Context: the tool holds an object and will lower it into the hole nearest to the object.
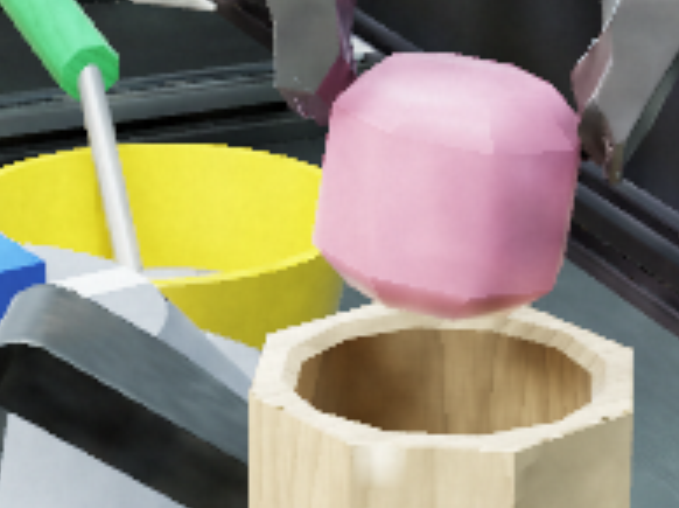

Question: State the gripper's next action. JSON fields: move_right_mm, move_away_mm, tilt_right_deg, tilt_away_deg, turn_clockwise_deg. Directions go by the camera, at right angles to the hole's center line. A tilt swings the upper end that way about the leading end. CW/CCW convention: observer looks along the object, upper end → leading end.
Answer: {"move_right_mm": 1.6, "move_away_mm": -2.5, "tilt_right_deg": -8, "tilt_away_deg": -3, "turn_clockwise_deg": 0}
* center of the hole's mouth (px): (445, 370)
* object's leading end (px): (432, 290)
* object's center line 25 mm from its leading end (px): (466, 76)
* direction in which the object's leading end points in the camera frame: [-0.15, 0.97, 0.18]
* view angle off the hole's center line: 68°
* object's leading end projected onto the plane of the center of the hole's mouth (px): (431, 361)
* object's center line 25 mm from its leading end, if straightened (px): (434, 76)
